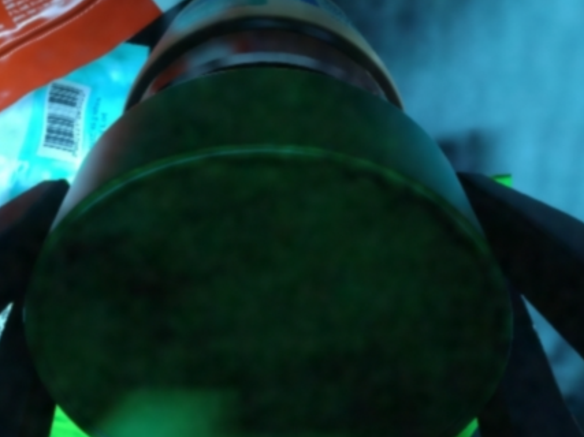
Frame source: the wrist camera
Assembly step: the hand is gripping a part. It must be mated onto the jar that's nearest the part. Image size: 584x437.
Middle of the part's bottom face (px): (263, 249)
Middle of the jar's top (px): (264, 203)
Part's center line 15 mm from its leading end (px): (263, 319)
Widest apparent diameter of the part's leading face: 401 px
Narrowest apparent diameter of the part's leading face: 317 px
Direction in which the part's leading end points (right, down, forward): [0.05, -0.44, 0.90]
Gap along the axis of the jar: 14.6 mm
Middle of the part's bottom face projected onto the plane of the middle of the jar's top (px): (262, 206)
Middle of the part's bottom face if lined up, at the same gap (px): (265, 246)
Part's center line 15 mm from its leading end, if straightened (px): (264, 309)
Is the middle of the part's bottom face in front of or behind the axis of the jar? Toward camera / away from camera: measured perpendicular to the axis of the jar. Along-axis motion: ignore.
Behind
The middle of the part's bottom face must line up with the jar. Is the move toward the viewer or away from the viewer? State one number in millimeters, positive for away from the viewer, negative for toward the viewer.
-0.6
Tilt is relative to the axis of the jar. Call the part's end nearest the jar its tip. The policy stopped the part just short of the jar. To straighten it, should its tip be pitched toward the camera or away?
Its tip should be pitched away from the camera.
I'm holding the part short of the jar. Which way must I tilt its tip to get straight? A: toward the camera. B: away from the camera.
B
